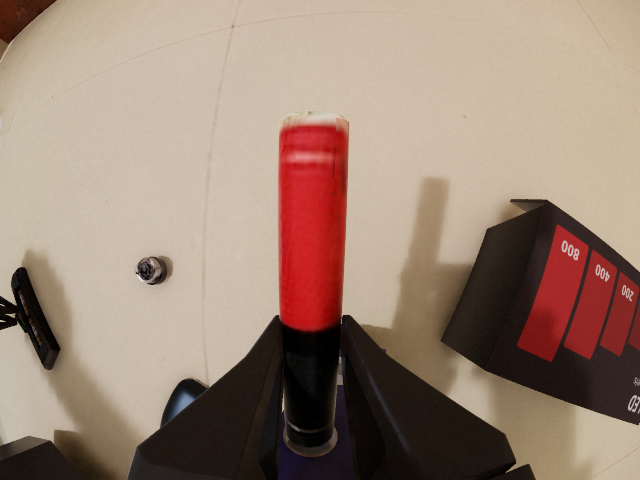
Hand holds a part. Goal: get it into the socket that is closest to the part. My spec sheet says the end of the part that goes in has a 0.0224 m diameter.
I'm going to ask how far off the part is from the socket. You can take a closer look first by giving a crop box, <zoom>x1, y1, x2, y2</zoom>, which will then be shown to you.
<zoom>170, 200, 420, 450</zoom>
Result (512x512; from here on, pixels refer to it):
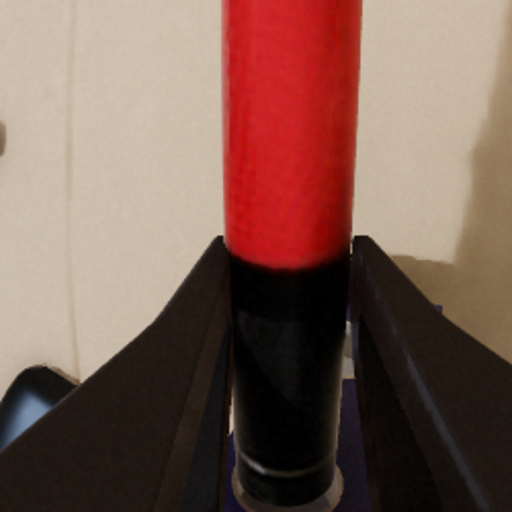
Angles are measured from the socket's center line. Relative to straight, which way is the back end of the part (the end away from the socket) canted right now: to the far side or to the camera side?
Far side
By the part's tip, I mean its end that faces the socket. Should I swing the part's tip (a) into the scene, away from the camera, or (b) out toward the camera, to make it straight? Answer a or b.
a
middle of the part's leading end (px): [285, 474]
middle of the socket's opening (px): [287, 481]
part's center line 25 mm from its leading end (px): [285, 401]
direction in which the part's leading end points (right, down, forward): [-0.02, 0.98, 0.22]
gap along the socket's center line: 2.8 mm
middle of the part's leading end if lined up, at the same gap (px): [288, 475]
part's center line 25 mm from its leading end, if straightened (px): [292, 408]
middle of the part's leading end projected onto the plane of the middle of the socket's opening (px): [284, 481]
